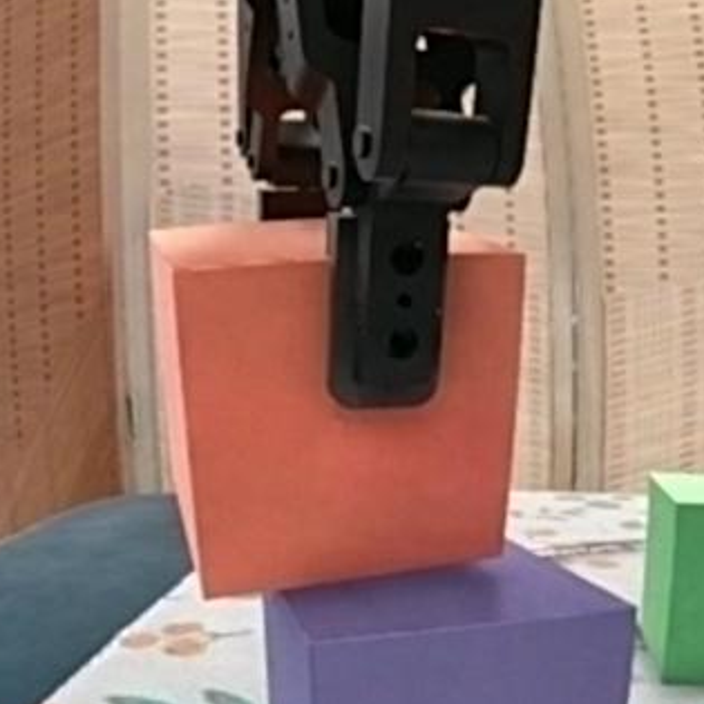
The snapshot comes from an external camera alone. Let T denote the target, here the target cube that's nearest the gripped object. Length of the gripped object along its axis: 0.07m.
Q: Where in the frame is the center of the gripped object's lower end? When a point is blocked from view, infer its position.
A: (321,510)

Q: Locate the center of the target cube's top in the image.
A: (429,577)

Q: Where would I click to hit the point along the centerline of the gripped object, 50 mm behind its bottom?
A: (316,319)

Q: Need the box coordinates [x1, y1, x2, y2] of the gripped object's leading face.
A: [172, 447, 504, 602]

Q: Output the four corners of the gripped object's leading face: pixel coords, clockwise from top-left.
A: (172,475), (403,447), (504,557), (203,602)

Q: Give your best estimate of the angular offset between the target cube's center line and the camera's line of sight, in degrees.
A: 75°

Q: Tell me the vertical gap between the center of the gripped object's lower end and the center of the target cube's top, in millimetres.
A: 12.5 mm

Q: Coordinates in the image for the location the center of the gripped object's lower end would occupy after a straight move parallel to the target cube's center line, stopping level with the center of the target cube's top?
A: (323,557)

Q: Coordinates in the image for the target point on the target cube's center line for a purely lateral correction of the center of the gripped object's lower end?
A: (428,524)

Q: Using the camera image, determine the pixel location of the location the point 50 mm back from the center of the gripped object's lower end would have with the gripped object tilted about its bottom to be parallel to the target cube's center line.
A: (313,314)

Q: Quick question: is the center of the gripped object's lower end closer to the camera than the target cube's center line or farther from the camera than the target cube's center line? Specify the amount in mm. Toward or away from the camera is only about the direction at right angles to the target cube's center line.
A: Farther, 20.6 mm

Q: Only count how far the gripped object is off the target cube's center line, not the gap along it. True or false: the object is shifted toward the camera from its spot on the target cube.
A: False

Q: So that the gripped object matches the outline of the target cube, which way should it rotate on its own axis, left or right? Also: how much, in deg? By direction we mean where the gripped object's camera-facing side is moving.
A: Left, 3°

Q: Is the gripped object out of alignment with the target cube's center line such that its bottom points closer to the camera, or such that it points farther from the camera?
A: Farther

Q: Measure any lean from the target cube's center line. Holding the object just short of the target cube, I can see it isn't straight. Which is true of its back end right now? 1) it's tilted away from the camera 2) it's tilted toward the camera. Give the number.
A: 2

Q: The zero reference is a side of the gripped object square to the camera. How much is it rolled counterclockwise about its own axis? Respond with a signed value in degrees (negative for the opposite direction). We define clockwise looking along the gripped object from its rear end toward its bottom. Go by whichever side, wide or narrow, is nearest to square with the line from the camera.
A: 14

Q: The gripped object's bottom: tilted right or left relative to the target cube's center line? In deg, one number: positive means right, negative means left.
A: -2

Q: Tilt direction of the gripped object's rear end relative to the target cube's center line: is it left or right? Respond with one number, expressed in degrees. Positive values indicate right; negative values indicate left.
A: 2

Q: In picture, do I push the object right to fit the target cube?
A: Yes
